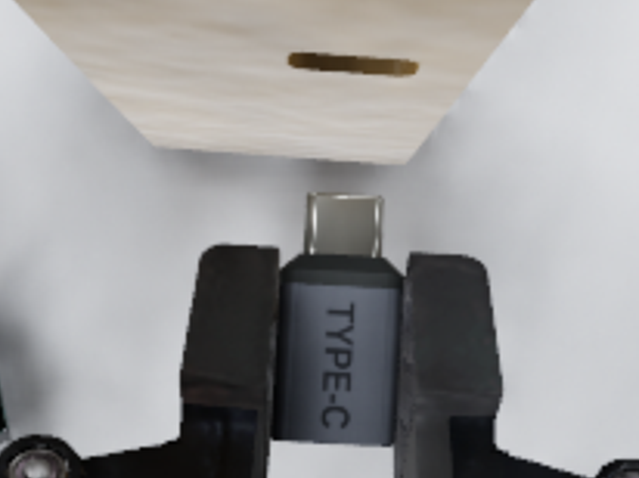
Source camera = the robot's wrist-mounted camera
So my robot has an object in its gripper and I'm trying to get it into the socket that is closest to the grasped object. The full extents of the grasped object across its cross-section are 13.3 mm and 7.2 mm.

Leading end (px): [345, 195]
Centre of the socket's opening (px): [352, 64]
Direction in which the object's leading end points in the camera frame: [0.05, -0.97, 0.25]
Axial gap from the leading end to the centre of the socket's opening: 15 mm
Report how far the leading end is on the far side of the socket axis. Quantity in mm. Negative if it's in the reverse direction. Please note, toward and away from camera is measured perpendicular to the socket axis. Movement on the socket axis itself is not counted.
-2
